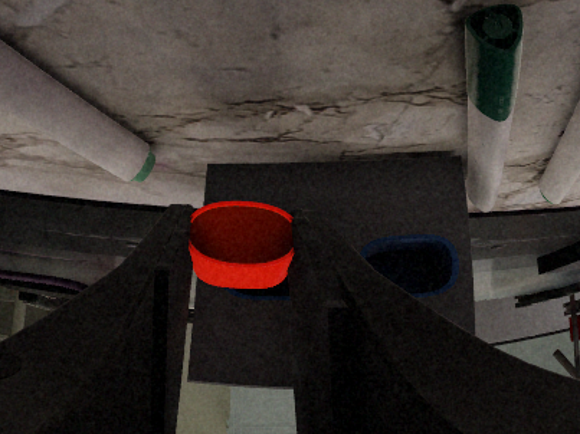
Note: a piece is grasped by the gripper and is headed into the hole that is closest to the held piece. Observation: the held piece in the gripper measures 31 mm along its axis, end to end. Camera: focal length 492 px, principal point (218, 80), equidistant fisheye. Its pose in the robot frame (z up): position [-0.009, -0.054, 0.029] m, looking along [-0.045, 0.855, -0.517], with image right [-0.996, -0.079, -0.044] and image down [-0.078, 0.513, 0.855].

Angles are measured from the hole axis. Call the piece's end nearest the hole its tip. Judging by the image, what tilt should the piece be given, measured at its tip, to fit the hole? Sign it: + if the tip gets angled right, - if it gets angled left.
10.1°
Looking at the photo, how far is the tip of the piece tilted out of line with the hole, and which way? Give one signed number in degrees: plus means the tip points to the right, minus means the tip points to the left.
-10.1°
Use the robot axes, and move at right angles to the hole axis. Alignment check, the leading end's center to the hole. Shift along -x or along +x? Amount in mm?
5.9 mm -x
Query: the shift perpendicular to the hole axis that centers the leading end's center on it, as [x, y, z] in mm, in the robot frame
[-5.9, -1.8, 0.1]
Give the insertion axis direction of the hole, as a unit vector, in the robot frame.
[-0.28, 0.96, 0.00]
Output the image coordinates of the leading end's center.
(241, 259)
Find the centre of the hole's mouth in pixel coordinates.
(269, 268)
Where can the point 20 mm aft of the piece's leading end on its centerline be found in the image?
(241, 244)
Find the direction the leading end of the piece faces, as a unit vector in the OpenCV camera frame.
[0.03, 0.52, 0.85]
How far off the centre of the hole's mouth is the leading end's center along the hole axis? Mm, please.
Can't tell exactly when looking along the axis: probably 9 to 26 mm. A look from the side would help.
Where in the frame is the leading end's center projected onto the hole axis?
(263, 259)
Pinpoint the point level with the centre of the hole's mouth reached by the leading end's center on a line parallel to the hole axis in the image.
(249, 268)
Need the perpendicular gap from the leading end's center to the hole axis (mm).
6.2
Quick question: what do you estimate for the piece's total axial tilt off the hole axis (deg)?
10.1
